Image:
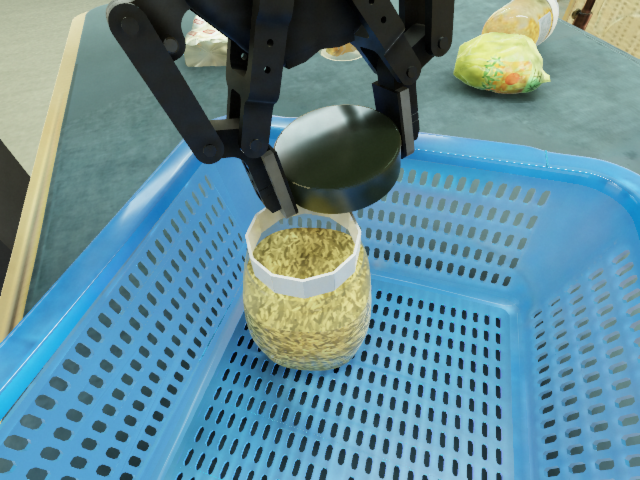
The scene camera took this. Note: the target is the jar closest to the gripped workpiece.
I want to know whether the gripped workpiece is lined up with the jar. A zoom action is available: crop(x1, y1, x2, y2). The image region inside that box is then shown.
crop(200, 40, 500, 340)
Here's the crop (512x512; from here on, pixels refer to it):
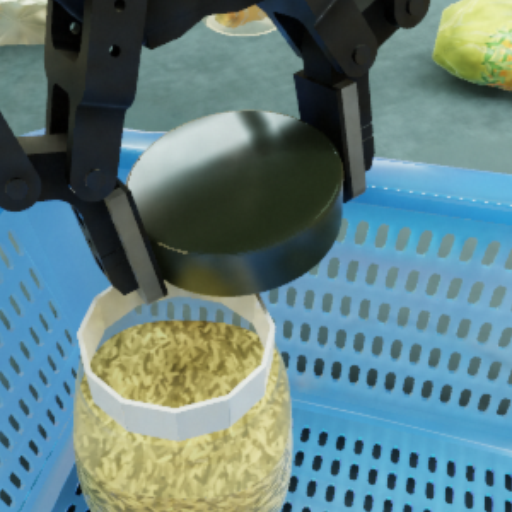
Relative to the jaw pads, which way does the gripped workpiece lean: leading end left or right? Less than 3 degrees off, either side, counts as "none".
none
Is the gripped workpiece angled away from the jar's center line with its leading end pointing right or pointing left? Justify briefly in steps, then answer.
Leading end at (237, 219)
10 mm back along its center line: (233, 195)
If it were straight, that would be at (237, 193)
The difference has a component of 4.0 px left
At about 3.33 px/mm, that's 4.0 / 3.33 = 1.2 mm
Its top leans asin(1.2 / 10) = 7° that way, so its leading end points right
So: Right
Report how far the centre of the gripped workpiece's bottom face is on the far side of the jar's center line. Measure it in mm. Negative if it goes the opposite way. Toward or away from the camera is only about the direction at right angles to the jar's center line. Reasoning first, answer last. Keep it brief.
Leading end at (237, 219), jar at (175, 329)
Gap along the axis ≈ 11.2 mm
Pushed straight on, it lands at (237, 246)
Its miss has a component of 80.3 px farther from the camera
Scale that way ≈ 2.3 px/mm
Offset = 80.3 / 2.3 = 34.9 mm
So: 34.9
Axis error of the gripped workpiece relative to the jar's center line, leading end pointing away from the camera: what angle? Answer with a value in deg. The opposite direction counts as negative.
3
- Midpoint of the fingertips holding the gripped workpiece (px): (244, 233)
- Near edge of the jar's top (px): (175, 412)
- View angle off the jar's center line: 41 degrees
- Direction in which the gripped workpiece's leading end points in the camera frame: [0.15, 0.59, 0.79]
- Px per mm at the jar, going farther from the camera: 2.6
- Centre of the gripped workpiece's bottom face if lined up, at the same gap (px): (173, 303)
